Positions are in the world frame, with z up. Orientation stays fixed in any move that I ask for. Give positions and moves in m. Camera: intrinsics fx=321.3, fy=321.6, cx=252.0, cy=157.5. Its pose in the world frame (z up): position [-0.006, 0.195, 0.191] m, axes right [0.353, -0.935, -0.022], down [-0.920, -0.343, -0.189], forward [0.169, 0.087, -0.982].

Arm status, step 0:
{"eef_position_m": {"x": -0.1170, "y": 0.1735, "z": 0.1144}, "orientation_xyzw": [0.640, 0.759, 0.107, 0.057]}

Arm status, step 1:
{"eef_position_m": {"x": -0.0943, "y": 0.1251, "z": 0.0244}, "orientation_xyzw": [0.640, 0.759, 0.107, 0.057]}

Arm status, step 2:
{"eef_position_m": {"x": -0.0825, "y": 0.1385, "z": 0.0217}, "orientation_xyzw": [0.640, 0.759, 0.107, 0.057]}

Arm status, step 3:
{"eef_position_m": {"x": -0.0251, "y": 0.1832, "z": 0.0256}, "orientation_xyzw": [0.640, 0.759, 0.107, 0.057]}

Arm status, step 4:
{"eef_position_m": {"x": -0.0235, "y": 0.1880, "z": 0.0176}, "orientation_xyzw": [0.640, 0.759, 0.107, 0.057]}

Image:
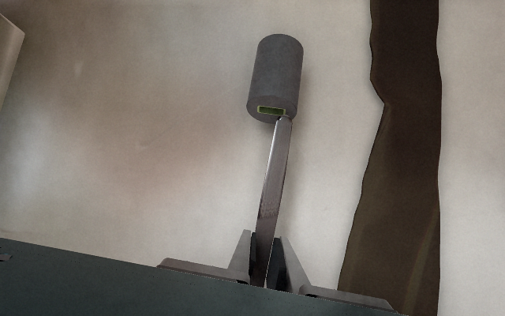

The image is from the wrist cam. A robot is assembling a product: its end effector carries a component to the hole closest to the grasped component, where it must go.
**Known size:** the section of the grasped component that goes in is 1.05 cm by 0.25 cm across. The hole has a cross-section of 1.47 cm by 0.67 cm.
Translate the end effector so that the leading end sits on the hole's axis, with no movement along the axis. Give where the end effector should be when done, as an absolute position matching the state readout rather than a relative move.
{"x": -0.0253, "y": 0.1963, "z": 0.0175}

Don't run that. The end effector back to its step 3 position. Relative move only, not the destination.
{"x": -0.0016, "y": -0.0048, "z": 0.0080}
